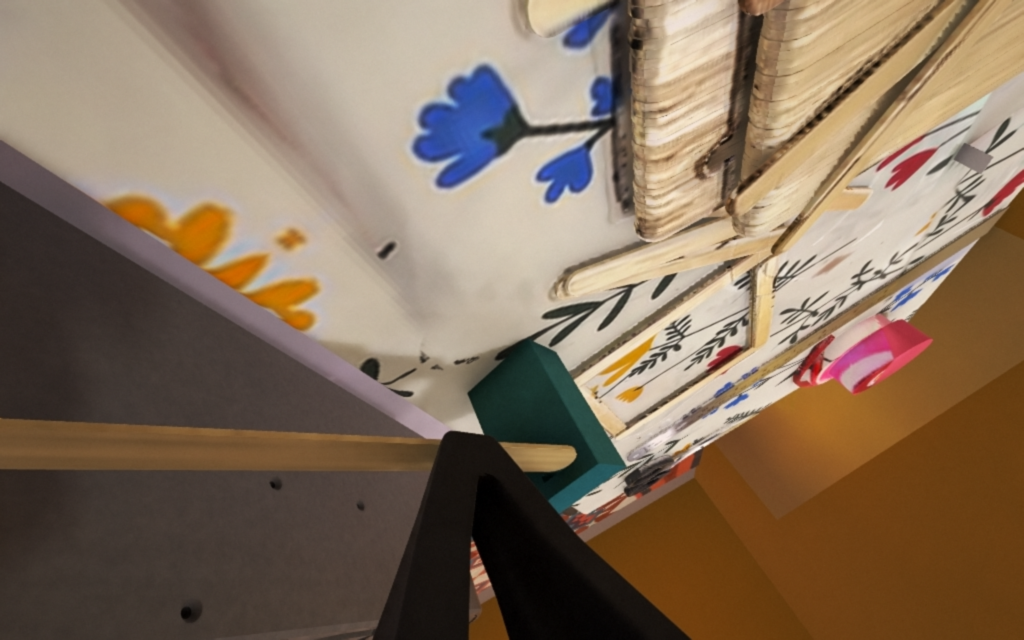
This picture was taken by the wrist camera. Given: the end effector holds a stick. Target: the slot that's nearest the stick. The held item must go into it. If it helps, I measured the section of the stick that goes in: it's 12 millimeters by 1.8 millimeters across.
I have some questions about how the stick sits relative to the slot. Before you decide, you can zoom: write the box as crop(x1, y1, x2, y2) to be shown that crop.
crop(490, 400, 650, 560)
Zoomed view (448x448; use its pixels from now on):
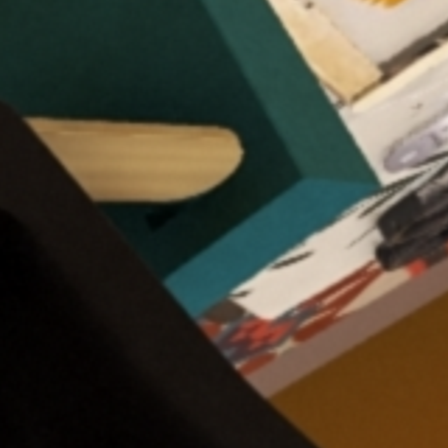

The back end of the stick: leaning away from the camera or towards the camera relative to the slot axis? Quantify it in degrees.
away, 20°

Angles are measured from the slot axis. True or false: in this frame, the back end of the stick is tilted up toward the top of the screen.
False

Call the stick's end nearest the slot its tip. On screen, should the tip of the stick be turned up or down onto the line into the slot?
down

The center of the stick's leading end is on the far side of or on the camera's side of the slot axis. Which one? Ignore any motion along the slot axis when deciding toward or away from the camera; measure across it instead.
camera's side

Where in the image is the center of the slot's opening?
(186, 194)

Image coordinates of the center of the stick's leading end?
(230, 165)

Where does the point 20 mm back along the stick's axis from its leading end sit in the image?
(86, 161)

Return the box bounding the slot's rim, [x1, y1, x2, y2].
[143, 155, 230, 233]

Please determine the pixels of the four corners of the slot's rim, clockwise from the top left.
(143, 213), (220, 155), (230, 174), (152, 233)

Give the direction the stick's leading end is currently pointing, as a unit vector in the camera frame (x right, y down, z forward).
[0.84, 0.19, 0.51]

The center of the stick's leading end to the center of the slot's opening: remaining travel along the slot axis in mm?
2 mm

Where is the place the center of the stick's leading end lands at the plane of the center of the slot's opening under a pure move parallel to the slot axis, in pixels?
(239, 166)
